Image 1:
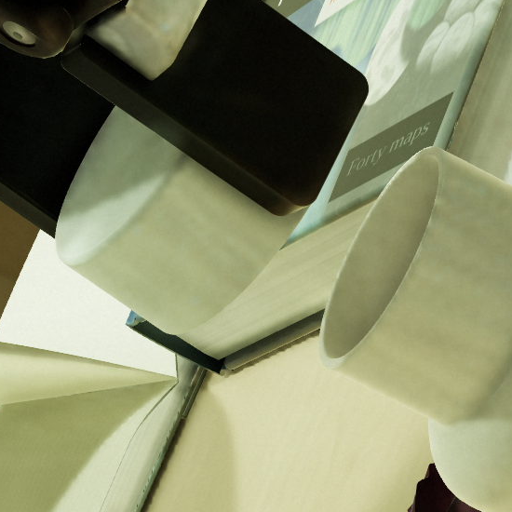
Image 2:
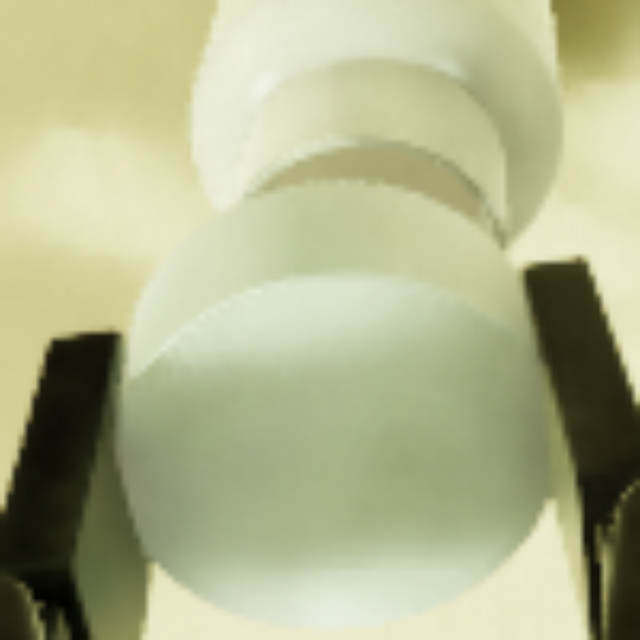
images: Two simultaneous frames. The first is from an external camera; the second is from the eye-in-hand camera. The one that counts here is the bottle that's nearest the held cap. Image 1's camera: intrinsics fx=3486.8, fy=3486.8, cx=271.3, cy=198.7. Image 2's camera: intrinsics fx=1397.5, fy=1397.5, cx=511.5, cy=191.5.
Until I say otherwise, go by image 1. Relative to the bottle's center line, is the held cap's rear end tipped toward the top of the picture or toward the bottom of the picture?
Up

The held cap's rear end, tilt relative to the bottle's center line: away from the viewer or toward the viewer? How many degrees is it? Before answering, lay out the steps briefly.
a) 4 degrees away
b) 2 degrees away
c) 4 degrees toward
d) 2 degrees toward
If it were straight, the held cap would be seen about 77° from end-on
It's seen about 73° from end-on
Its rear end leans 77 - 73 = 4° toward the viewer, so its leading end points away from the viewer
=> c

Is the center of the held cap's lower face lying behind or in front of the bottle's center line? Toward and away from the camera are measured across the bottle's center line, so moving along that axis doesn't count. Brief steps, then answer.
Image 1: leading end at (256, 198), bottle at (379, 255)
Image 2: leading end at (337, 360), bottle at (367, 256)
Let g be the gap along the axis, d the offset away from image 1's camera, and s the offset downward in image 1
s ≈ 0.7 mm
In image 1 it looks 18.6 mm out along the axis: 0.96 g + 0.26 d = 18.6
In image 2 it looks -2.1 mm across the axis (right is positive): -0.98 d - 0.19 s = -2.1
Solving: g = 18.8 mm, d = 2.0 mm
=> Behind

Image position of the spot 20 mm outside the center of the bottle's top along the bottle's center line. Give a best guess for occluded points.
(253, 191)

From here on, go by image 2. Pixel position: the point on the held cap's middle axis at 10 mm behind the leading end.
(340, 416)

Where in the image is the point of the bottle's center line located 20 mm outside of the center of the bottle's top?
(356, 367)

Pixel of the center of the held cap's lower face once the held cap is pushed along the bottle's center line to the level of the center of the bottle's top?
(348, 257)

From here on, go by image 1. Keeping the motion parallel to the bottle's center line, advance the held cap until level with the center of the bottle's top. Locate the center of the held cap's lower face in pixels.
(373, 258)

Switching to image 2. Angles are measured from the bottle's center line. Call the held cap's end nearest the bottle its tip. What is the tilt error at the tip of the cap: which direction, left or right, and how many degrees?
Left, 5°

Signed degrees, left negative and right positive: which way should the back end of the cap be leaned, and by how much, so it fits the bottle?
-5°

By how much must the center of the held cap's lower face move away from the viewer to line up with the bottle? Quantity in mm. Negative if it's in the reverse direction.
-0.3
